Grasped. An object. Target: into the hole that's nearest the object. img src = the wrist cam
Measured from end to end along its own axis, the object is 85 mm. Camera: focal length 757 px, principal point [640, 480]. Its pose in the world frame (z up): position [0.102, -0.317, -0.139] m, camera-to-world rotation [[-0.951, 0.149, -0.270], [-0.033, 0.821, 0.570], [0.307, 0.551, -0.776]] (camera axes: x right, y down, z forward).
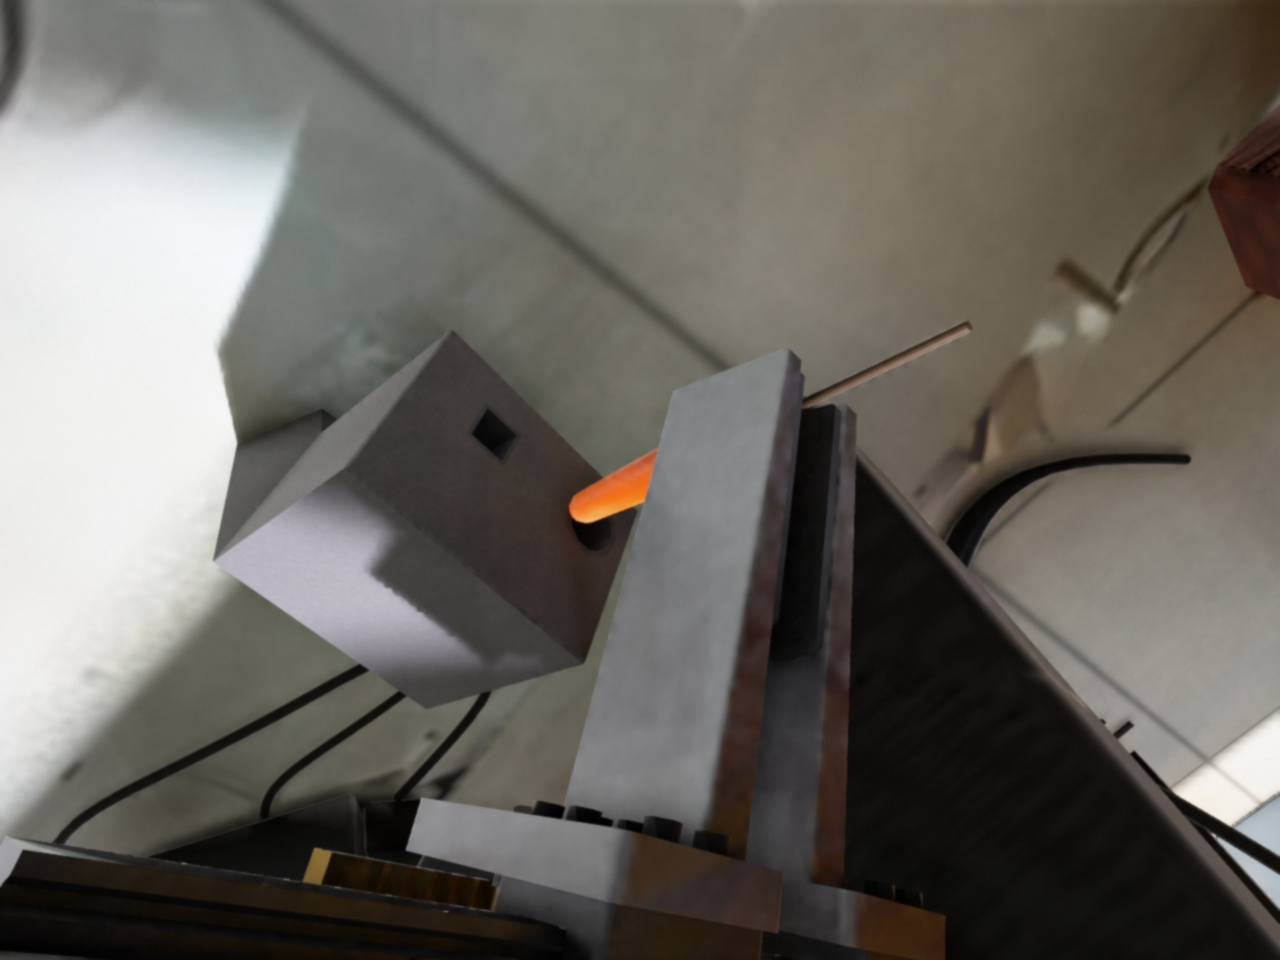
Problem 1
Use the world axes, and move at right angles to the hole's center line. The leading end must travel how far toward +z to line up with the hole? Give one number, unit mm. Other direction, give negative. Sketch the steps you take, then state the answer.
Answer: Move toward the bottom of the picture ≈ 4.1 mm, along [-0.26, 0.72, 0.64]
Move further from the camera ≈ 4.2 mm, along [-0.77, 0.25, -0.59]
z: 4.1 × 0.64 + 4.2 × -0.59 = 0.1 mm
Answer: 0.1
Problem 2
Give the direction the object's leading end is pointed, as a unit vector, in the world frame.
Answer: [0.59, 0.64, -0.49]
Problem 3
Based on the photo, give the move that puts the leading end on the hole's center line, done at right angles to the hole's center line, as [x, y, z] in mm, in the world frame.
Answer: [-4.3, 4.0, 0.2]
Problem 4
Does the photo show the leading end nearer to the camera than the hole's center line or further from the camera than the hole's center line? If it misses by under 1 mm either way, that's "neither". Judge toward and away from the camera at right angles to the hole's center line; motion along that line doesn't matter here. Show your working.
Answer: Leading end at [577, 510], hole at [591, 525]
Gap along the axis ≈ 1.8 mm
Pushed straight in, it lands at [572, 513]
Its miss has a component of 12.8 px nearer to the camera
Scale that way ≈ 3.08 px/mm
Offset = 12.8 / 3.08 = 4.2 mm
Answer: Nearer
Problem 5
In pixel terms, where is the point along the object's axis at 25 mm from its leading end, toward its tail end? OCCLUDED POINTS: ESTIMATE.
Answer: [665, 469]
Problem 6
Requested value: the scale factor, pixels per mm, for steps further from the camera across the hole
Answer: 3.0
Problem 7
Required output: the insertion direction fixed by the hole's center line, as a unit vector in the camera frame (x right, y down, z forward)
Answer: [-0.73, 0.34, 0.60]
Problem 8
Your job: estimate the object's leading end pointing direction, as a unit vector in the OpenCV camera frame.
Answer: [-0.73, 0.35, 0.59]
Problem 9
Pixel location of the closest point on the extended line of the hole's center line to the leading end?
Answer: [597, 522]
